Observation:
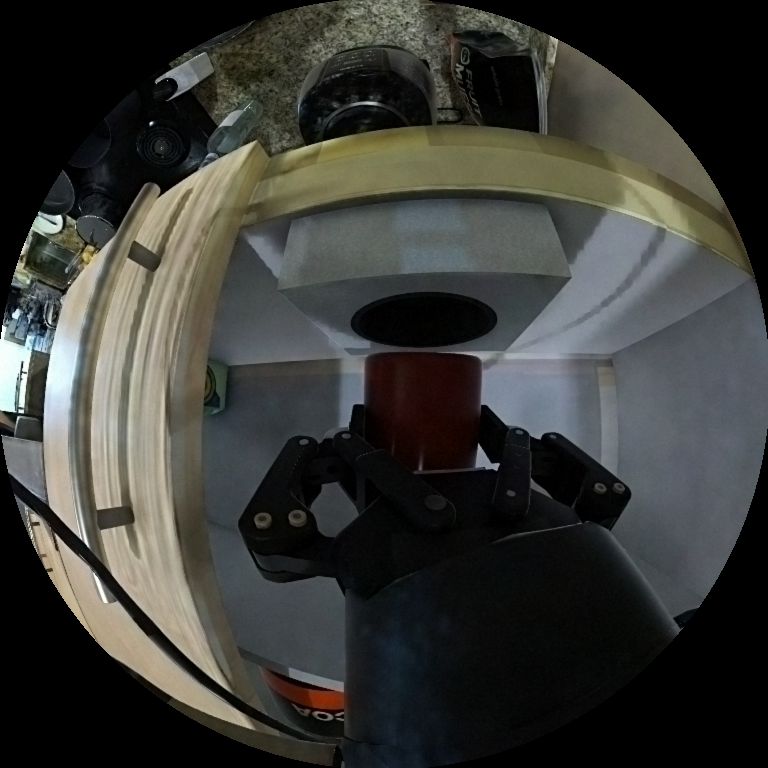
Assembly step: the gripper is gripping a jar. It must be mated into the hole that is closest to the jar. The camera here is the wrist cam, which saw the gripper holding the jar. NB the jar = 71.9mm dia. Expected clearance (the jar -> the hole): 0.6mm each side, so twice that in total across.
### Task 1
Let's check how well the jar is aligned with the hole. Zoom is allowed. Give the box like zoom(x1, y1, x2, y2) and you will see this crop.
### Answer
zoom(240, 250, 520, 530)
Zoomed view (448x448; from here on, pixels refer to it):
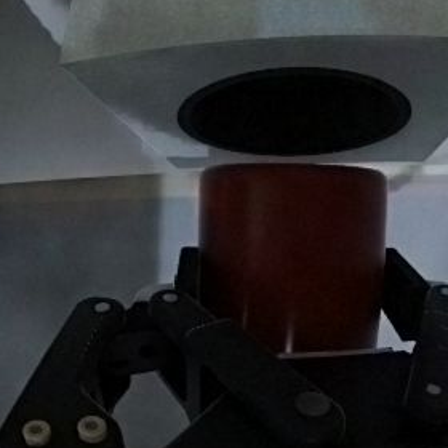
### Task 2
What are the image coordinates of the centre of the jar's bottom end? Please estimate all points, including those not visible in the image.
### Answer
(293, 168)
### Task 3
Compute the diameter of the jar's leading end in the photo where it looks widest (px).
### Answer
180
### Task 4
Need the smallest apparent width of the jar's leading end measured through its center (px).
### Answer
9
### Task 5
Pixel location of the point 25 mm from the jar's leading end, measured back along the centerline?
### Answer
(292, 233)
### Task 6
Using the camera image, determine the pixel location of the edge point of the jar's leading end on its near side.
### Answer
(291, 162)
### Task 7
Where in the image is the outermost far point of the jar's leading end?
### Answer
(294, 171)
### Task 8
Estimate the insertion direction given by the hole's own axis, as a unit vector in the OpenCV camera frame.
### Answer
[0.00, -0.99, 0.16]
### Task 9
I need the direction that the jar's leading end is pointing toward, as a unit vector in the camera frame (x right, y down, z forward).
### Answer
[0.02, -1.00, -0.06]
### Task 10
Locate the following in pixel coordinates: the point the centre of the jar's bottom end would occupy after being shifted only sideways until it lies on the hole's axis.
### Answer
(296, 154)
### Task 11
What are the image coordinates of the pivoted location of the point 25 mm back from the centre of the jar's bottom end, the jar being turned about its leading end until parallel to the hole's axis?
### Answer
(295, 233)
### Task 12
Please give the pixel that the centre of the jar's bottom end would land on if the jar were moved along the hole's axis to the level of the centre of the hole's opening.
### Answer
(292, 138)
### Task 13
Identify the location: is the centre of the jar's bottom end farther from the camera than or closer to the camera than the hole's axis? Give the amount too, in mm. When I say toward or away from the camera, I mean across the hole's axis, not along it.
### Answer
17.3 mm farther
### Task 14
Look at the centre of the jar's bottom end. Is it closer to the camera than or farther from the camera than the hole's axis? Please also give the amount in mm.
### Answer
17.3 mm farther
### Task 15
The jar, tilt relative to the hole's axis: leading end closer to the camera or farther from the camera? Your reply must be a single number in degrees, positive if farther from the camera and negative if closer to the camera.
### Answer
-12
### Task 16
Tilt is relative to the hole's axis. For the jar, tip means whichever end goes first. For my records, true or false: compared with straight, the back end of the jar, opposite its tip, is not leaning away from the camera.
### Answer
False
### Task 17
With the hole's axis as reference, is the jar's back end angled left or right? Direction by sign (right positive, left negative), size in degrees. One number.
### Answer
-3
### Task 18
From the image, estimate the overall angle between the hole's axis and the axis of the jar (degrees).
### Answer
13
